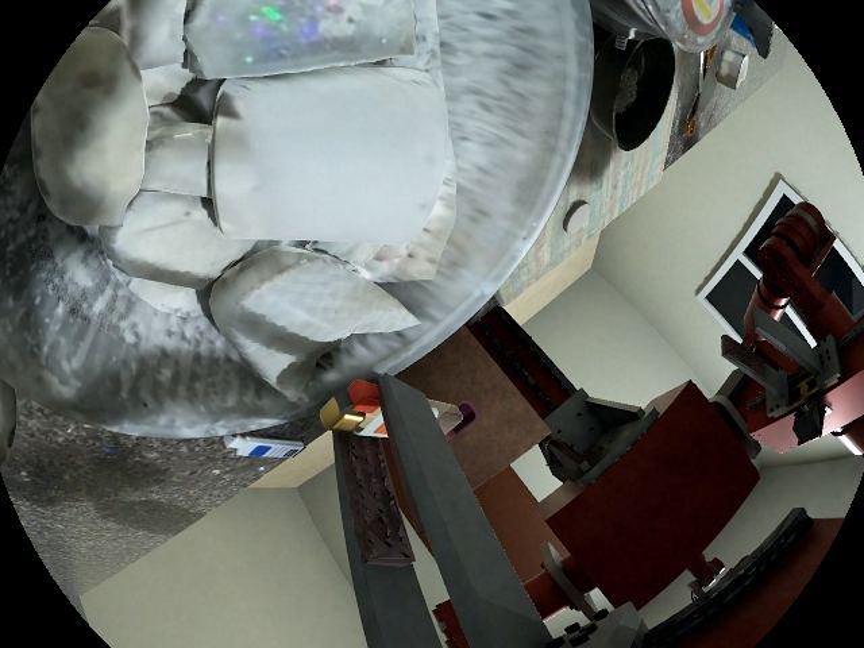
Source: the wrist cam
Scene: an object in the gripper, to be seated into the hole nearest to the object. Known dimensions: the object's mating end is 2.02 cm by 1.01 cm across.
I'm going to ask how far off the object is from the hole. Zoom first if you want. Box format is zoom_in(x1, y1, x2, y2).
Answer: zoom_in(330, 330, 500, 500)
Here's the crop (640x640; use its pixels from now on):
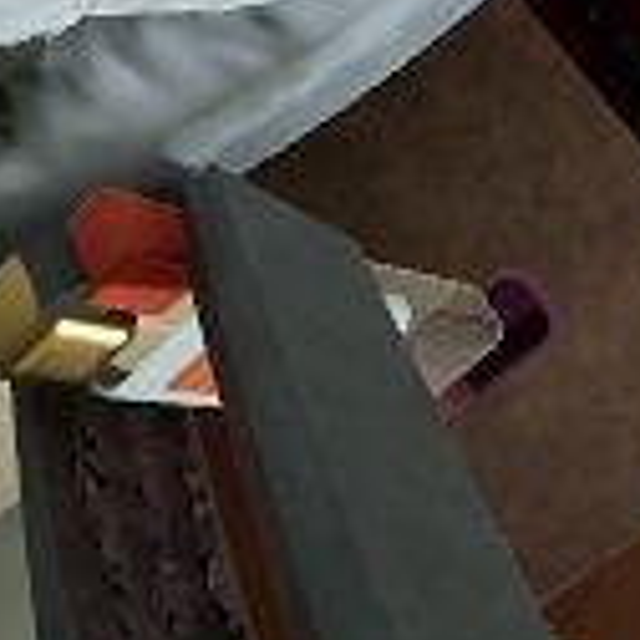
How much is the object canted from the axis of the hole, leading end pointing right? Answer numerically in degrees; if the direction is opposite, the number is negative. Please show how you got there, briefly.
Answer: Leading end at (444, 352)
50 mm back along its center line: (195, 315)
If it were straight, that would be at (301, 315)
The difference has a component of 113.0 px left
At about 9.29 px/mm, that's 113.0 / 9.29 = 12.2 mm
Its back end leans asin(12.2 / 50) = 14° that way, so its leading end points right
=> 14
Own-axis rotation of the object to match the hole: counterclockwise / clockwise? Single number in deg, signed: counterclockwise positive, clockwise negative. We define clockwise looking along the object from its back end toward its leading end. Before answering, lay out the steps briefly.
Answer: Across its leading end, its midline runs from (427, 325) to (461, 378)
Matched to the hole, that would run from (427, 325) to (461, 379)
So it's rolled about 0°
=> 0
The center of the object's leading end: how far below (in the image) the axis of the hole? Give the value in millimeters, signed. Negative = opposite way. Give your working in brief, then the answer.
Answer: Leading end at (444, 352), hole at (478, 342)
Gap along the axis ≈ 18.6 mm
Pushed straight in, it lands at (478, 360)
Its miss has a component of 17.7 px down in the image
Scale that way ≈ 6.6 px/mm
Offset = 17.7 / 6.6 = 2.7 mm
=> 2.7
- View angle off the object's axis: 30 degrees
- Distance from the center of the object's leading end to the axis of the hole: 2.7 mm
